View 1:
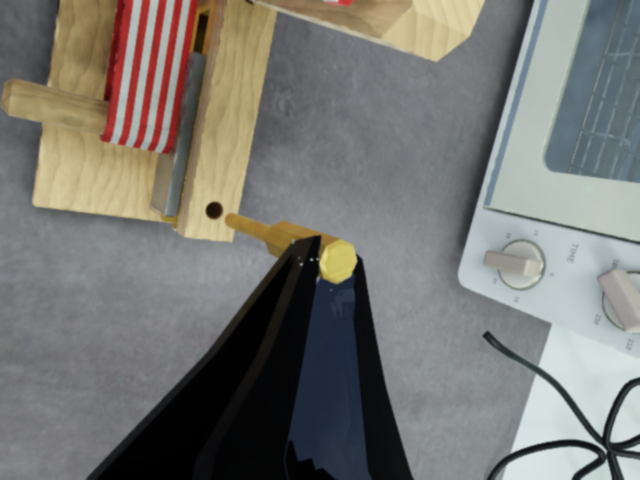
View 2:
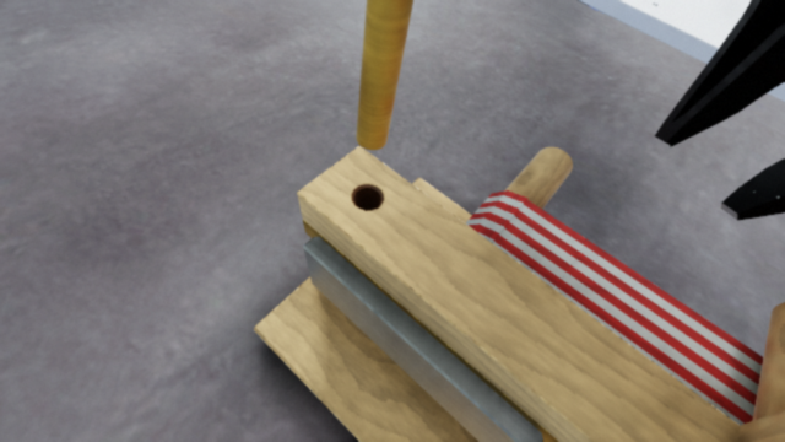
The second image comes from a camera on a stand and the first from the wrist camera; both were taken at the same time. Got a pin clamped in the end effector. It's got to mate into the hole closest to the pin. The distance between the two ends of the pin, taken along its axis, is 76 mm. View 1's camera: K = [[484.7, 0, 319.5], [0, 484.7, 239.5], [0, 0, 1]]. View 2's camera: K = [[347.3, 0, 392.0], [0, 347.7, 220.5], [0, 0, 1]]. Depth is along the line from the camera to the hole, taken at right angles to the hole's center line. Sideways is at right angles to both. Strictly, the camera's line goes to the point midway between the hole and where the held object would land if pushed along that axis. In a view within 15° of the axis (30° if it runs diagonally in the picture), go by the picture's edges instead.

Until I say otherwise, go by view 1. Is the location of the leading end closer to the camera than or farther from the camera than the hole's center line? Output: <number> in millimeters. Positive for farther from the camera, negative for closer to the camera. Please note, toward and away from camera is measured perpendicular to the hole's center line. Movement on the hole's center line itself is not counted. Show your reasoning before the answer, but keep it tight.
View 1: leading end at [230, 219], hole at [214, 210]
View 2: leading end at [371, 142], hole at [367, 196]
Let g be the gap along the axis, d the offset away from view 1's camera, and s the offset downward in view 1
s ≈ 0.1 mm
In view 1 it looks 7.1 mm out along the axis: 0.38 g + 0.93 d = 7.1
In view 2 it looks 10.6 mm out along the axis: 0.58 g - 0.43 d + 0.69 s = 10.6
Solving: g = 18.3 mm, d = 0.2 mm
So: 0.2
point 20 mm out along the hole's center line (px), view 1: [232, 220]
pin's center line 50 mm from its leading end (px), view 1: [292, 243]
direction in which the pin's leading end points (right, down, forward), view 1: [-0.54, -0.18, 0.82]
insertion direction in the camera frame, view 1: [-0.52, -0.24, 0.82]
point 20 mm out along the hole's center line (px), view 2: [372, 136]
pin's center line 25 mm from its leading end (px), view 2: [387, 16]
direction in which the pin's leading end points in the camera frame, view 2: [-0.14, 0.48, 0.86]
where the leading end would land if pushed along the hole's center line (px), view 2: [366, 196]
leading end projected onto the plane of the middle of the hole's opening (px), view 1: [214, 211]
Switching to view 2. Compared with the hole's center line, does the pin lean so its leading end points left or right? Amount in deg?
left, 2°
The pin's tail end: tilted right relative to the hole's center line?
yes
